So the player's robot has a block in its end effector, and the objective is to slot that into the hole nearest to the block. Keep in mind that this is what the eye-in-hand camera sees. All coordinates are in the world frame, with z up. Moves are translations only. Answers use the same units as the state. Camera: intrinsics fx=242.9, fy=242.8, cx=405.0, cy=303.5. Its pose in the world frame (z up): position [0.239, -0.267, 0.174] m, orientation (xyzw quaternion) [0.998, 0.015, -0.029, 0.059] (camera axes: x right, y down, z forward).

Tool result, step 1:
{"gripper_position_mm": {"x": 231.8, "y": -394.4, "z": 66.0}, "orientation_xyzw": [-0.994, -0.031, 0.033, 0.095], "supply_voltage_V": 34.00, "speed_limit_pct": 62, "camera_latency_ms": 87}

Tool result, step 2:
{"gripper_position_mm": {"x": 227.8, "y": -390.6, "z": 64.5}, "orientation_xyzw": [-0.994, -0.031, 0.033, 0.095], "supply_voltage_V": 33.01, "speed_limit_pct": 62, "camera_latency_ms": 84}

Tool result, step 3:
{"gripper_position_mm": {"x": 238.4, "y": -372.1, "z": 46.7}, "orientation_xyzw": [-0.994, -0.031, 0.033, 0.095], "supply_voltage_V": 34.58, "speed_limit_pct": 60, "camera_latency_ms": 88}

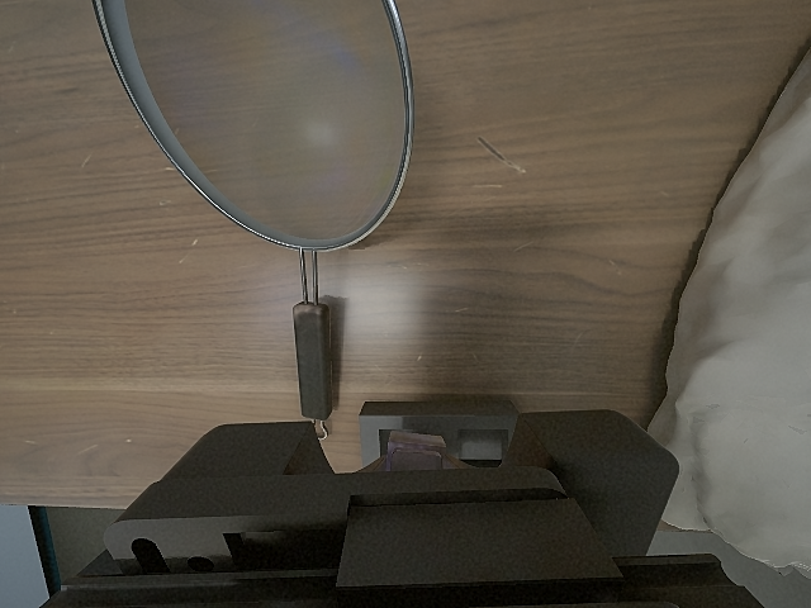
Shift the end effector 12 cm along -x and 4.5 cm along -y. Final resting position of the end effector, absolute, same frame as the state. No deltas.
{"x": 118.4, "y": -417.1, "z": 46.7}

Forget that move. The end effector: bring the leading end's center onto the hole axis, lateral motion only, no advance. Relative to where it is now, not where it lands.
{"x": -7.4, "y": -9.2, "z": 0.0}

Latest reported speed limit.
60%
